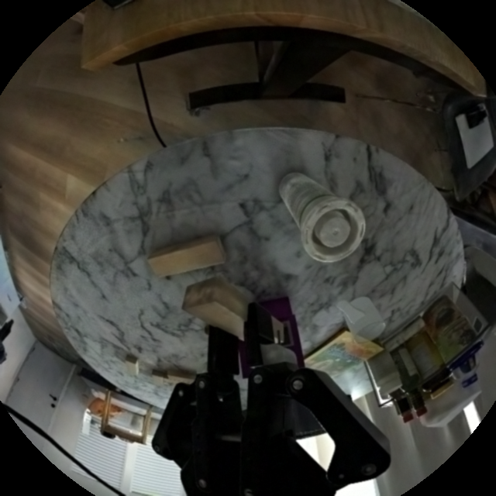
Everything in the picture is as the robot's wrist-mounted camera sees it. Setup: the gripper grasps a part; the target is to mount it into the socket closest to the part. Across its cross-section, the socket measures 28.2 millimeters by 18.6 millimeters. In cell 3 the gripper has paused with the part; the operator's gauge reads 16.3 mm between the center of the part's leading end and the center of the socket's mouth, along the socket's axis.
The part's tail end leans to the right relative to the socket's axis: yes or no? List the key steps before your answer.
Leading end at (269, 335)
50 mm back along its center line: (229, 312)
If it were straight, that would be at (259, 331)
The difference has a component of 32.7 px to the left
At about 1.77 px/mm, that's 32.7 / 1.77 = 18.5 mm
Its tail end leans asin(18.5 / 50) = 22° that way, so its leading end points to the right
Answer: No
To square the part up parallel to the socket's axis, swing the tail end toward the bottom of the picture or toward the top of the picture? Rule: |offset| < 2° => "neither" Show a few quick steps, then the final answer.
Leading end at (269, 335)
50 mm back along its center line: (229, 312)
If it were straight, that would be at (259, 331)
The difference has a component of 20.9 px toward the top of the picture
At about 1.76 px/mm, that's 20.9 / 1.76 = 11.9 mm
Its tail end leans asin(11.9 / 50) = 14° that way, so its leading end points toward the bottom of the picture
Answer: Down
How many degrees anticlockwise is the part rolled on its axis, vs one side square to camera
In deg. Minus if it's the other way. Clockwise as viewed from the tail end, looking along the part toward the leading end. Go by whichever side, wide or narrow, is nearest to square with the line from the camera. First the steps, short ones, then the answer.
Across its leading end, its midline runs from (269, 344) to (269, 326)
Square to the camera, that would run from (264, 343) to (274, 327)
So it's rolled about 34° anticlockwise
Answer: 34
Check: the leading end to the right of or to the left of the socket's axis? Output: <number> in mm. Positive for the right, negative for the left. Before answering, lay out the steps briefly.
Leading end at (269, 335), socket at (272, 336)
Gap along the axis ≈ 16.3 mm
Pushed straight in, it lands at (271, 336)
Its miss has a component of 0.9 px to the left
Scale that way ≈ 1.19 px/mm
Offset = 0.9 / 1.19 = 0.8 mm
Answer: -0.8
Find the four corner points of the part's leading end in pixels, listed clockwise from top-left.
(256, 329), (283, 324), (284, 342), (255, 346)
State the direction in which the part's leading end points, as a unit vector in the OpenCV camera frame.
[0.54, 0.59, 0.60]
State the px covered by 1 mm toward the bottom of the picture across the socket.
1.2
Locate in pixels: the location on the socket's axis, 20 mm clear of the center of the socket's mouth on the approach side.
(269, 335)
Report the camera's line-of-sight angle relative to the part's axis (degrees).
32°
